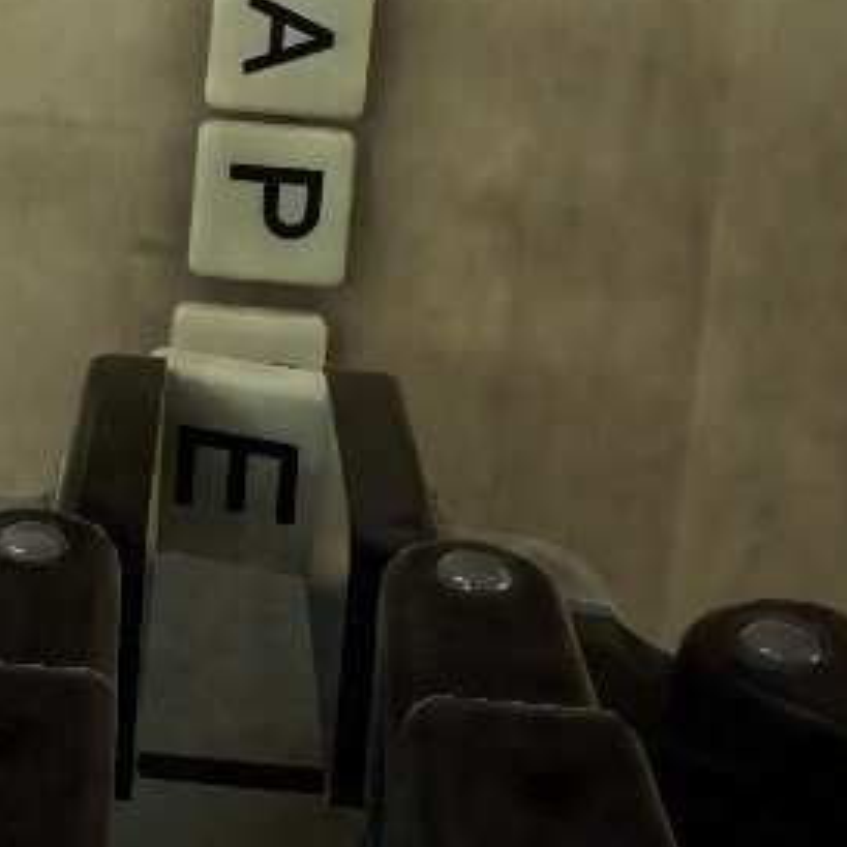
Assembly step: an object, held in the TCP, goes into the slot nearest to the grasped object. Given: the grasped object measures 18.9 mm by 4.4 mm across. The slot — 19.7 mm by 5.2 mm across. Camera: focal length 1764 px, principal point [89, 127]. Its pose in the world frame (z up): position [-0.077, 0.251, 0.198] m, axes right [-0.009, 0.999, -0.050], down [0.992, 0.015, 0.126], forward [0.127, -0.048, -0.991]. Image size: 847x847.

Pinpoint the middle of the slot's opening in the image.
[241, 774]
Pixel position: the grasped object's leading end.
[231, 555]
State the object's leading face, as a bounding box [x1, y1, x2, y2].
[130, 525, 334, 584]
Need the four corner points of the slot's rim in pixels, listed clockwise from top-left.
[138, 751], [342, 770], [347, 797], [137, 777]
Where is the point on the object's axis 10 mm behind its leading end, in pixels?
[238, 458]
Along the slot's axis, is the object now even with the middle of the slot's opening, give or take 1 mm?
No
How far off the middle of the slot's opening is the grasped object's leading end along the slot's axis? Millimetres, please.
21.4 mm
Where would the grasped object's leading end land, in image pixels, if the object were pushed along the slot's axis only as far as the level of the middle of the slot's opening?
[211, 771]
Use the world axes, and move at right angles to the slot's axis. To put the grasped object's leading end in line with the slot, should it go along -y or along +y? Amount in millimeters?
2.8 mm +y
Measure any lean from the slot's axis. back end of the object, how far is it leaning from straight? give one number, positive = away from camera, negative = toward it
-9.5°
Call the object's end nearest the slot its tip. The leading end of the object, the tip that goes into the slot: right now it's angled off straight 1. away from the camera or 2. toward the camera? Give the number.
1
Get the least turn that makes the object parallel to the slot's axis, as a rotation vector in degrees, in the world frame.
[-1, -9, -1]
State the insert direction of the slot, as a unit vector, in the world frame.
[1.00, -0.07, 0.00]
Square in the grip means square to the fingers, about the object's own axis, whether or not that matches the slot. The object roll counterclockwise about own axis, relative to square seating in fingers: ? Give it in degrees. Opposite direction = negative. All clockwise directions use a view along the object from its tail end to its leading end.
-12.5
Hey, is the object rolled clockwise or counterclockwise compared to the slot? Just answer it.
Clockwise
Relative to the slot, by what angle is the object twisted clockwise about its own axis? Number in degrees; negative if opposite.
13.5
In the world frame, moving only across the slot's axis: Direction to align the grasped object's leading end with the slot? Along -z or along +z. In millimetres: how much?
0.0 mm
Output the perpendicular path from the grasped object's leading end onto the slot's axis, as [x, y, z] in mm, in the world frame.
[0.2, 2.8, 0.0]
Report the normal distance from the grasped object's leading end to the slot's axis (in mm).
2.8
